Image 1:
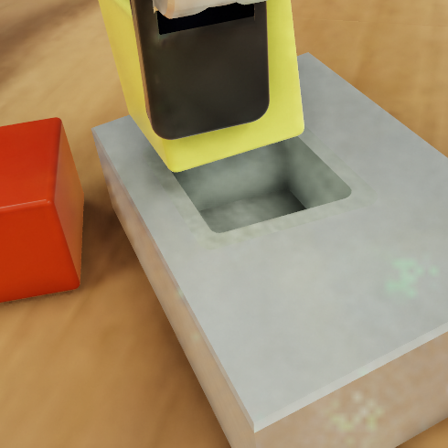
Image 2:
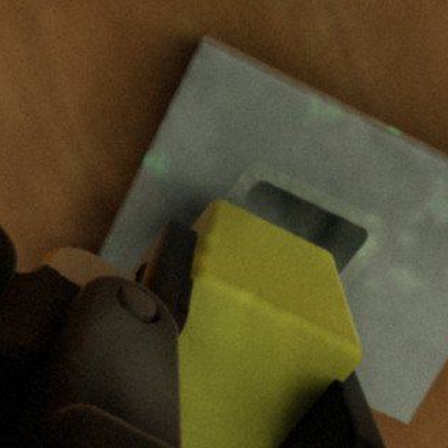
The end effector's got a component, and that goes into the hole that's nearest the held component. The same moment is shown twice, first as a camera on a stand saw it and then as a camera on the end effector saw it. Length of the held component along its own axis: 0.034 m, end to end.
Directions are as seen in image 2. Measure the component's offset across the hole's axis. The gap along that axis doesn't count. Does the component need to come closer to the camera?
No.
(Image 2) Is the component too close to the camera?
Yes.
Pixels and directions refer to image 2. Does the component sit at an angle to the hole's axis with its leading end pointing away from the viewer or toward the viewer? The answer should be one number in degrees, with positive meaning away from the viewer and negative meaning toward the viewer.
+0.7
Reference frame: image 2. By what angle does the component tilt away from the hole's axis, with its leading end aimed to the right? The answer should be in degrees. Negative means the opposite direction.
+3.2
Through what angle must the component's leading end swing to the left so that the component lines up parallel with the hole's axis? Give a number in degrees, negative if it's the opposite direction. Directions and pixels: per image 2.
+3.2
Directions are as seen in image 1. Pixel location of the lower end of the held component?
(211,123)
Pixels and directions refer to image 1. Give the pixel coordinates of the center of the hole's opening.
(251,172)
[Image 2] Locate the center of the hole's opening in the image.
(276,255)
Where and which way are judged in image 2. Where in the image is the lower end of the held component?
(235,274)
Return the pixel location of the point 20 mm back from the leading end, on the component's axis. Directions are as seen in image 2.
(230,327)
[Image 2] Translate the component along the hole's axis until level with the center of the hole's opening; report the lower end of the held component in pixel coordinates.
(234,255)
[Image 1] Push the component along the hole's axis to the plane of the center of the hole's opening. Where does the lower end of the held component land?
(216,157)
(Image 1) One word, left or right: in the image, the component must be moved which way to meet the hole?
right
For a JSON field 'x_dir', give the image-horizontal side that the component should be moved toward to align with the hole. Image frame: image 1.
right
